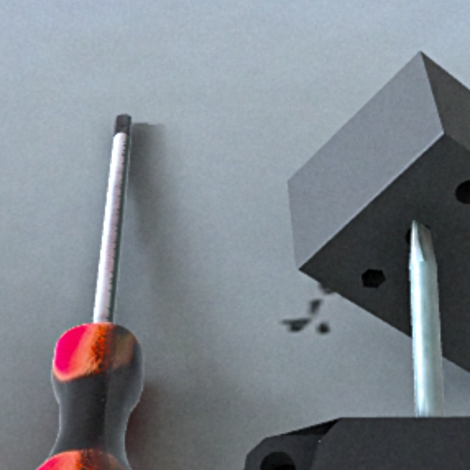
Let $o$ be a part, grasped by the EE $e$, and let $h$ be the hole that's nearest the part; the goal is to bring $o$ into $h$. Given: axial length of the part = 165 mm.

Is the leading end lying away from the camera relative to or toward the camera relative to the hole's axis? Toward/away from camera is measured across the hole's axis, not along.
toward
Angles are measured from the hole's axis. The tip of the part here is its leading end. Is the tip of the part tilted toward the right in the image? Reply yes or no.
yes
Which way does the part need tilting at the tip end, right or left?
Left
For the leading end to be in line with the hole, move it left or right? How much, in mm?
left, 0.9 mm
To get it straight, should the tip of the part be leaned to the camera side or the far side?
Lean it 9° to the far side.
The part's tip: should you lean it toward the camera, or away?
away
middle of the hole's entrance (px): (419, 236)
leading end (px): (421, 226)
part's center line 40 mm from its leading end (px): (427, 374)
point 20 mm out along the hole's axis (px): (433, 294)
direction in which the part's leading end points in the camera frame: [-0.03, -0.78, 0.62]
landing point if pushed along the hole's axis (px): (419, 219)
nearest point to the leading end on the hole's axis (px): (421, 242)
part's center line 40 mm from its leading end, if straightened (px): (450, 350)
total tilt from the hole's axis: 12°
